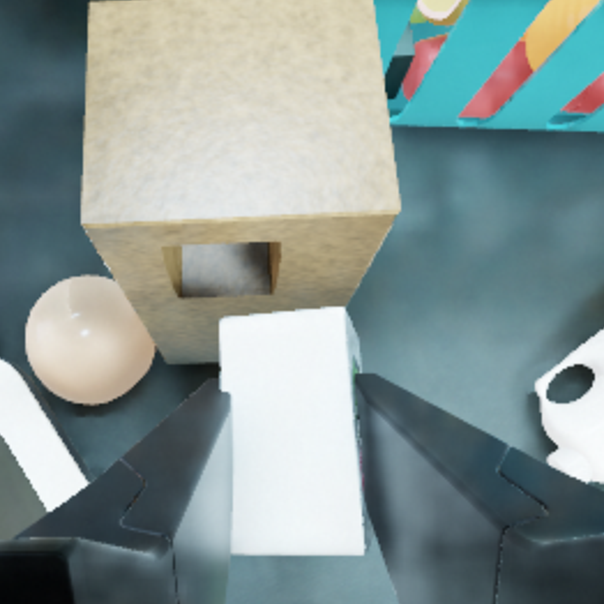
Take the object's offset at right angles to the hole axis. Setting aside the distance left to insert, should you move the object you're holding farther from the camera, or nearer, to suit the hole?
Farther

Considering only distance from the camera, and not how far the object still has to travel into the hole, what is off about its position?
It is too close to the camera

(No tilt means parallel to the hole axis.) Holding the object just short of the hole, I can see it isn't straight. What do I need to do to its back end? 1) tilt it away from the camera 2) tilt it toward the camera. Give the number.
2

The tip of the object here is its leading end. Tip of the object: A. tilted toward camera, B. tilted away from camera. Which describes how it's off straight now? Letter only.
A

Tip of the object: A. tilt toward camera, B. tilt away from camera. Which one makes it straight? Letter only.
B

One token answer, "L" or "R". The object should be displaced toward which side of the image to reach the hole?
L

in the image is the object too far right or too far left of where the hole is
too far right
